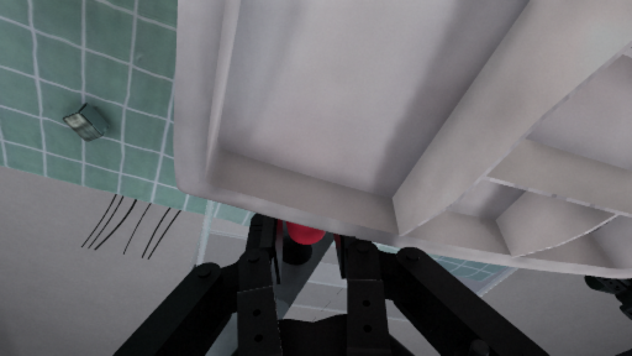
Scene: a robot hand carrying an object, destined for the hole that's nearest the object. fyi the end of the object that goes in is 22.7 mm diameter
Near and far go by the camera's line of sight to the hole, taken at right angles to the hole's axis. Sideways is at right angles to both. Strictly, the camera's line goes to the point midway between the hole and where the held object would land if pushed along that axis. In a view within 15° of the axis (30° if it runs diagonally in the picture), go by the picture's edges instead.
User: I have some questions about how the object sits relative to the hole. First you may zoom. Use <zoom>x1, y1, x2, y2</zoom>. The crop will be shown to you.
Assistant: <zoom>220, 180, 350, 310</zoom>
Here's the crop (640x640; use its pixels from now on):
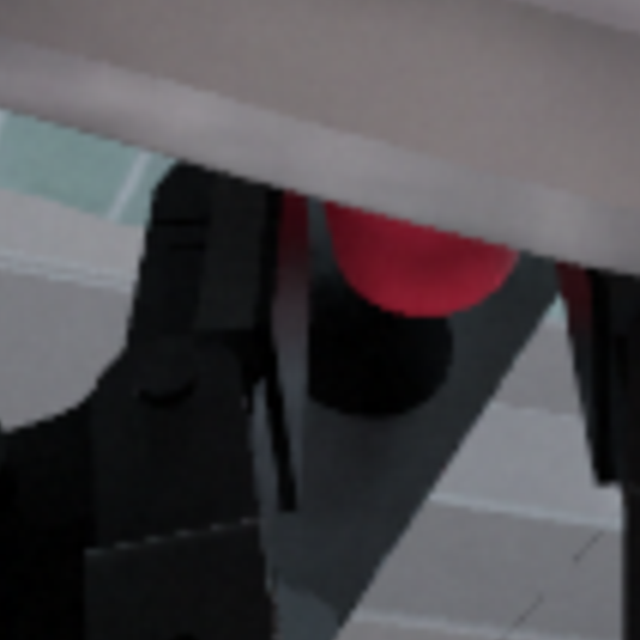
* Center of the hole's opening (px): (357, 328)
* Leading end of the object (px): (427, 246)
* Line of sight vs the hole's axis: 38°
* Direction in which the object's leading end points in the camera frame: [0.01, 0.70, 0.72]
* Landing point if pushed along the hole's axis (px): (375, 342)
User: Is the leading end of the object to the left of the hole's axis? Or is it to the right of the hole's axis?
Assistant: Right
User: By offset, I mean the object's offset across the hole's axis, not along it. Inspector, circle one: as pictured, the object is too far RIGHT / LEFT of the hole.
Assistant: Right
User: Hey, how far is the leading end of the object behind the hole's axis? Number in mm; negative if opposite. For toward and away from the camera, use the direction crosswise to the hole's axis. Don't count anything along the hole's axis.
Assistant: -1
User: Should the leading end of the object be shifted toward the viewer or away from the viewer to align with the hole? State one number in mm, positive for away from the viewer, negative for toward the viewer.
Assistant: 1
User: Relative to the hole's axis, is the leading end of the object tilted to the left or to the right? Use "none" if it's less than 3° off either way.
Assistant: Right
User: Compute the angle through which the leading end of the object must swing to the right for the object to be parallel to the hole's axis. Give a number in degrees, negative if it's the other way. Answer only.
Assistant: -18
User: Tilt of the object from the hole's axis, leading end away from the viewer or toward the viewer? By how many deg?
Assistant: 10° away
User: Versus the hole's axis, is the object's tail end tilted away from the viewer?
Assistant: No
